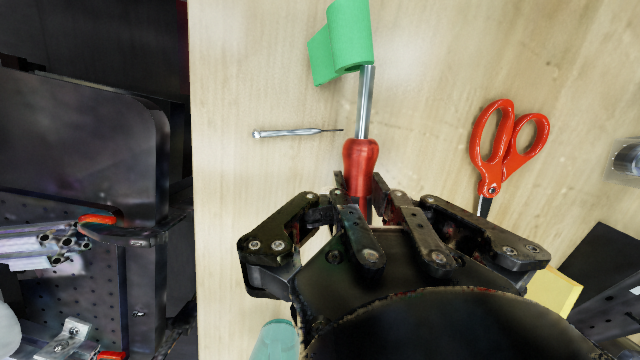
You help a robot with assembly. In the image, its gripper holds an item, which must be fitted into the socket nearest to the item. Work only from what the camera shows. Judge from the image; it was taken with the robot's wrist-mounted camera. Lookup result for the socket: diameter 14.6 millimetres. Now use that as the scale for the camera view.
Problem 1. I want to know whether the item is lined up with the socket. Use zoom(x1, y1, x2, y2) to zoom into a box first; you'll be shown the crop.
zoom(300, 40, 400, 140)
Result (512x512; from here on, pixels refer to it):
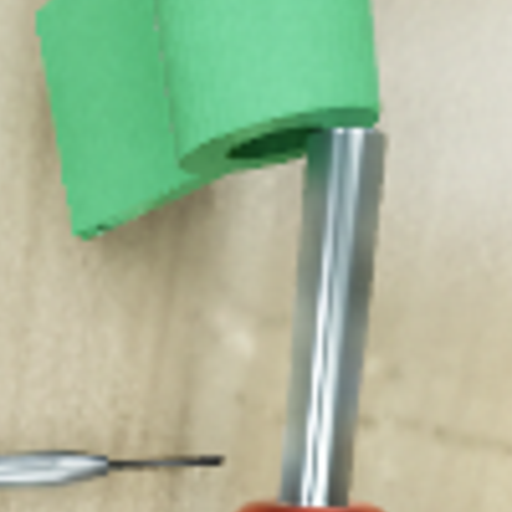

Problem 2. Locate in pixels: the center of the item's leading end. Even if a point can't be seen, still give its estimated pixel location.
[347, 135]

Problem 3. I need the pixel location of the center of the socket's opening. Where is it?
[276, 143]

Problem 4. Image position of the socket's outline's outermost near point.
[273, 131]

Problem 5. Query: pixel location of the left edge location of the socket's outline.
[225, 156]

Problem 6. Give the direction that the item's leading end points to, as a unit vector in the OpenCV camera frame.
[0.02, -0.95, -0.32]

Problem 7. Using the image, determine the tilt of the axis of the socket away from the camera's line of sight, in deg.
78.3

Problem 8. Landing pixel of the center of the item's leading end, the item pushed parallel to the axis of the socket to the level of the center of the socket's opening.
[345, 117]

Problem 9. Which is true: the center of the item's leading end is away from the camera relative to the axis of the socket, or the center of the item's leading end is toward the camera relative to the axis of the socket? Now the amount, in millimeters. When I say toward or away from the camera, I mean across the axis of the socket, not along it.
Can't tell exactly from this view: probably between 11.0 mm toward and 3.0 mm away. I'd look again from closer, or from another side.

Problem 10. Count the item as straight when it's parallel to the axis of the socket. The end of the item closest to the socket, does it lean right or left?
It leans right.
